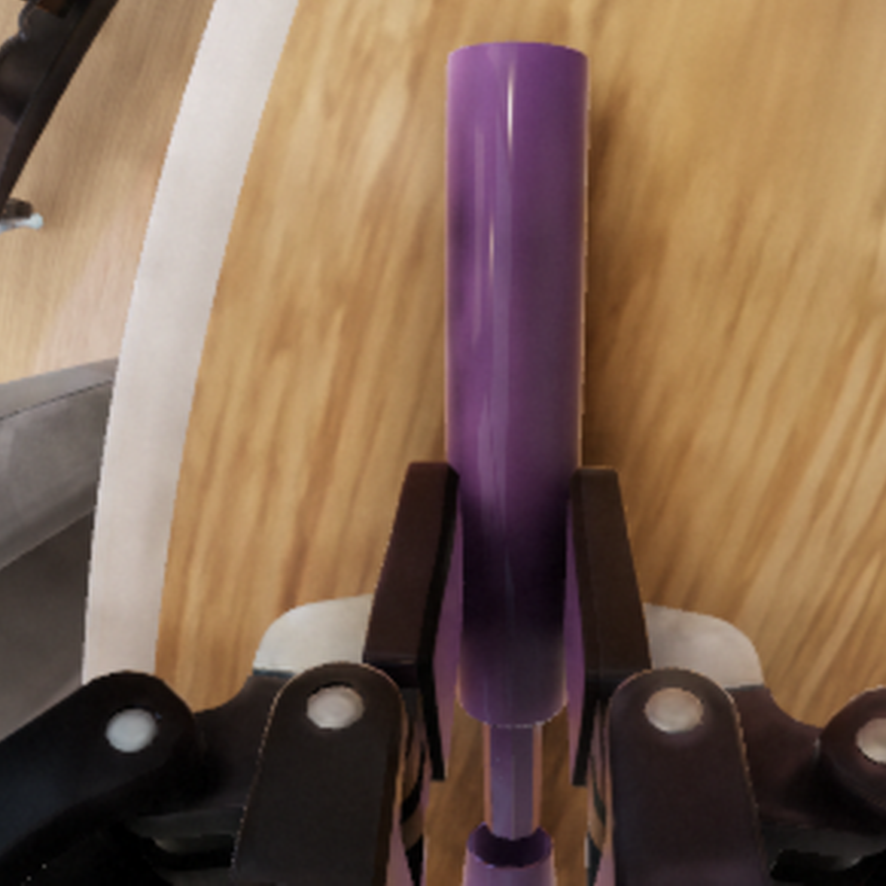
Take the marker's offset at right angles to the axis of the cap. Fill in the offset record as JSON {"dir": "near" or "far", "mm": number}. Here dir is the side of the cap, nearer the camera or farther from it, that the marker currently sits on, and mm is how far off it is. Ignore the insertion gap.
{"dir": "near", "mm": 2}
